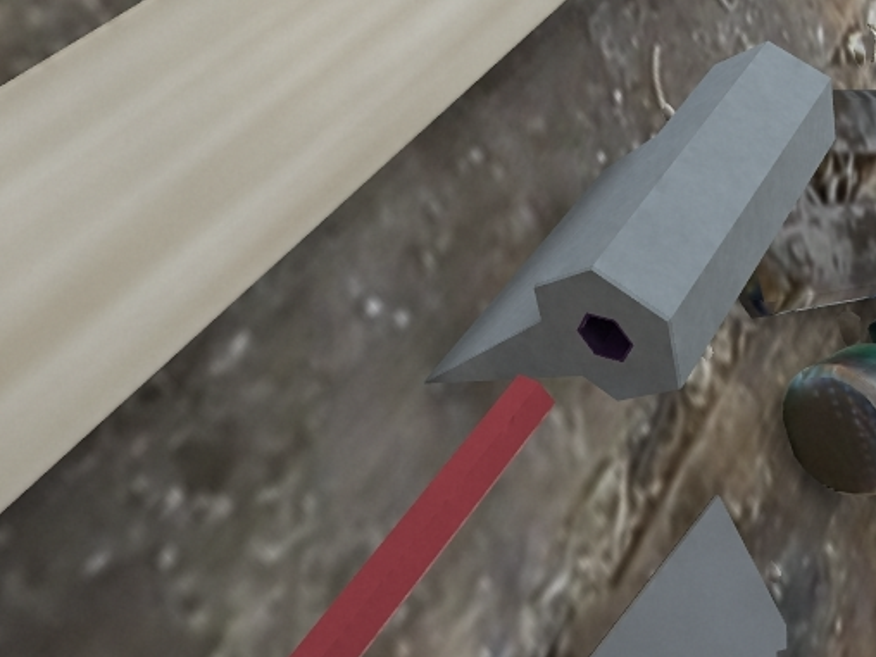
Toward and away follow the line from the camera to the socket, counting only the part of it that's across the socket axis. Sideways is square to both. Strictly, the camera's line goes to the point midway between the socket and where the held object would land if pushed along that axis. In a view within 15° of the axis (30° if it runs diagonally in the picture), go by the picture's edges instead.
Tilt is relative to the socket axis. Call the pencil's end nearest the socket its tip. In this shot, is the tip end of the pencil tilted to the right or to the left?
It's tilted to the right.
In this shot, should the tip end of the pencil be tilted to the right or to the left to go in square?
It should be tilted to the left.
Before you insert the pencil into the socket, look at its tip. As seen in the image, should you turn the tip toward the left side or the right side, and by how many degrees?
The left side, 2 degrees
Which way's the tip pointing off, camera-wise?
Toward the camera.
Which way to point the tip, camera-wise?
Away from the camera.
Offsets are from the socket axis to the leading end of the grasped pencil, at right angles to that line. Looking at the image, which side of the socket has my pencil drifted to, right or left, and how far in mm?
Left, 3 mm
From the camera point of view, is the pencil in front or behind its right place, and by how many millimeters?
Behind, 2 mm
